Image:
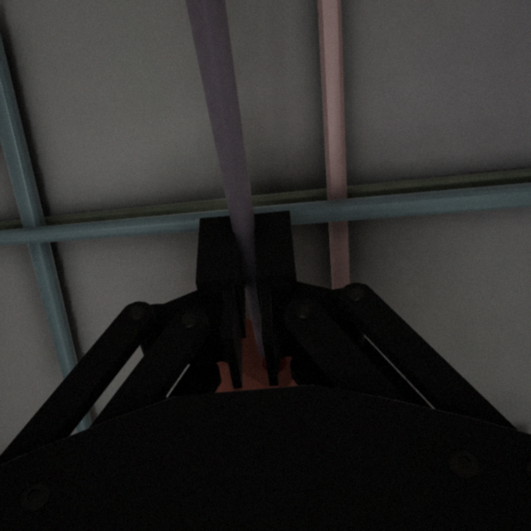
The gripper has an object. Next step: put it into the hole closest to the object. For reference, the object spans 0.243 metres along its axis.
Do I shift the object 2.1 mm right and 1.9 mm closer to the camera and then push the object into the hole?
Not yet. Swing the object's rear end 4 deg closer to the camera, pivoting on its leading end. Then make that move, and guide it straight in.

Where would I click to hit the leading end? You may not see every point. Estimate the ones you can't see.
[265, 354]

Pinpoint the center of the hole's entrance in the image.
[274, 362]

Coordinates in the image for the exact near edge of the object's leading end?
[266, 360]

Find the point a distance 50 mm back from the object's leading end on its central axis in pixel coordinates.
[243, 226]

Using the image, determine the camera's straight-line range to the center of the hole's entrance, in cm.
17.2 cm

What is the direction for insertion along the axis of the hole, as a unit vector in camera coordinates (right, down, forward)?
[0.07, 0.59, 0.81]

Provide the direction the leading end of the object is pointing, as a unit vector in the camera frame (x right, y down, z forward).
[0.09, 0.64, 0.76]

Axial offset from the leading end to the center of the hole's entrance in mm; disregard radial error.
1.5 mm

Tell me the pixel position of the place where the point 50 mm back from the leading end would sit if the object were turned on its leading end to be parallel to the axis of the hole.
[247, 239]

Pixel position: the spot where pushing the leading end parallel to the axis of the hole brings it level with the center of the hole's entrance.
[265, 356]
